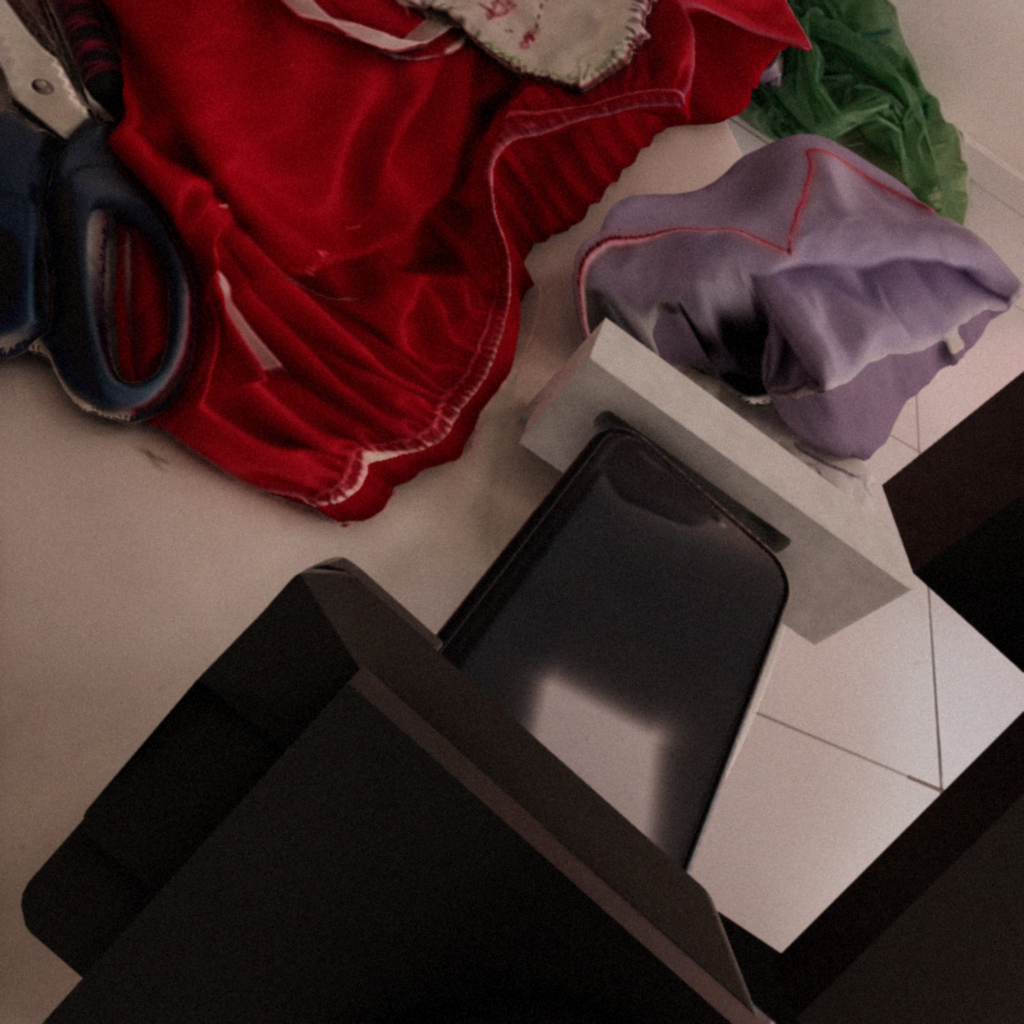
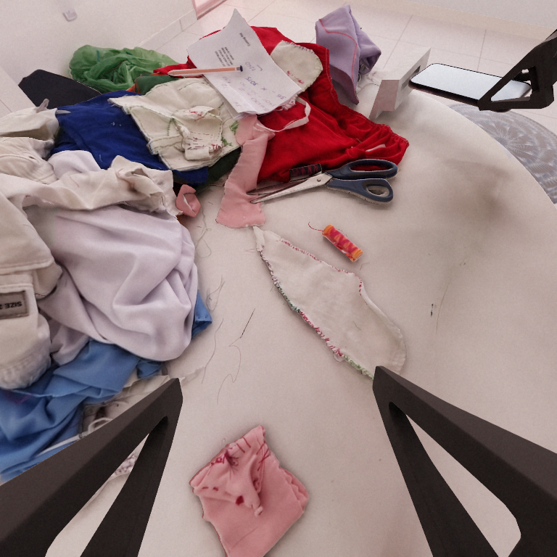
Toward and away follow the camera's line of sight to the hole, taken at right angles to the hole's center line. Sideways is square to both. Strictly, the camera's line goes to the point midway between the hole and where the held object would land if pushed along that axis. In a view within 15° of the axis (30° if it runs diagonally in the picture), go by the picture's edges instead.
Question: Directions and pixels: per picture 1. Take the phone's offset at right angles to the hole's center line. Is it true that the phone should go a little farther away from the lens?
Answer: Yes
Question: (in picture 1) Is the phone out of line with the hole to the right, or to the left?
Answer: right
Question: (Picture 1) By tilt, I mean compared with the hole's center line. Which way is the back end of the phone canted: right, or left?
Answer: It's canted left.
